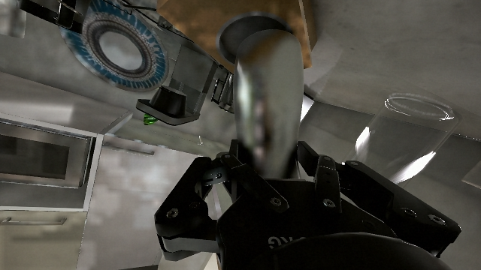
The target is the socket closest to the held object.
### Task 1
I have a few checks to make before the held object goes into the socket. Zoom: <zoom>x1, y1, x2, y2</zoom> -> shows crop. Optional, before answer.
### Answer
<zoom>120, 0, 390, 270</zoom>
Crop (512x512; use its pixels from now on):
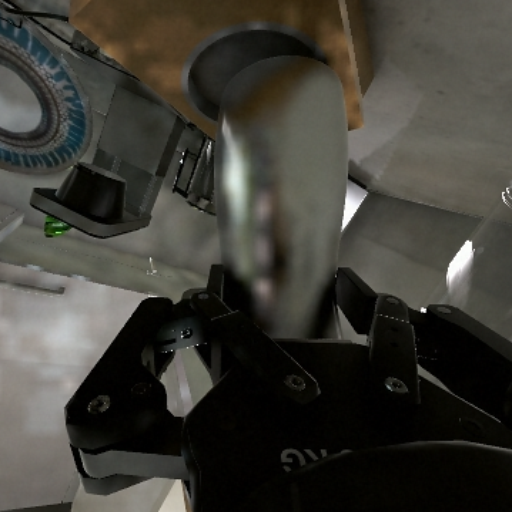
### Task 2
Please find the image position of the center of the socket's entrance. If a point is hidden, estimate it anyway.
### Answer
[252, 91]
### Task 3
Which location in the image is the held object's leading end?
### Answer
[279, 101]
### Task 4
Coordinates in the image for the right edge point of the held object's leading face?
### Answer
[338, 97]
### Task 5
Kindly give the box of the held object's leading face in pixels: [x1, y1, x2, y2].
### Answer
[223, 53, 340, 132]
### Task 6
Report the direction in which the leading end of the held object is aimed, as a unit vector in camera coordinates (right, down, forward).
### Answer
[0.04, -0.99, 0.09]
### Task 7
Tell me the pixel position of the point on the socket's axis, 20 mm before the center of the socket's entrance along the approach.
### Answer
[252, 118]
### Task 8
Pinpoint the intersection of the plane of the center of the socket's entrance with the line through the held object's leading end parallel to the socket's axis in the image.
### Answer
[279, 95]
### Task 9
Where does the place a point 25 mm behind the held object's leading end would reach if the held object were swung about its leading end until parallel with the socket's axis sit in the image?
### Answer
[279, 135]
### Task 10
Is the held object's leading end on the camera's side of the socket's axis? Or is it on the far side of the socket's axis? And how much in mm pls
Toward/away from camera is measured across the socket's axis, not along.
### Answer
6.2 mm to the far side
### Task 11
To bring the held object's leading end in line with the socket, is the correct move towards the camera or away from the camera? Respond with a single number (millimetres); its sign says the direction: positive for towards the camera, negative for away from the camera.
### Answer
6.2
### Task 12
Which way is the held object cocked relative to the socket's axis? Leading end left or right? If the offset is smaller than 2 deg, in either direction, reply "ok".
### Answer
ok
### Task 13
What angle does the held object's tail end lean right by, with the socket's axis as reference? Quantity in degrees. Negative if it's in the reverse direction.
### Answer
-1
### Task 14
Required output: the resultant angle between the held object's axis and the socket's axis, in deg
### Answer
1
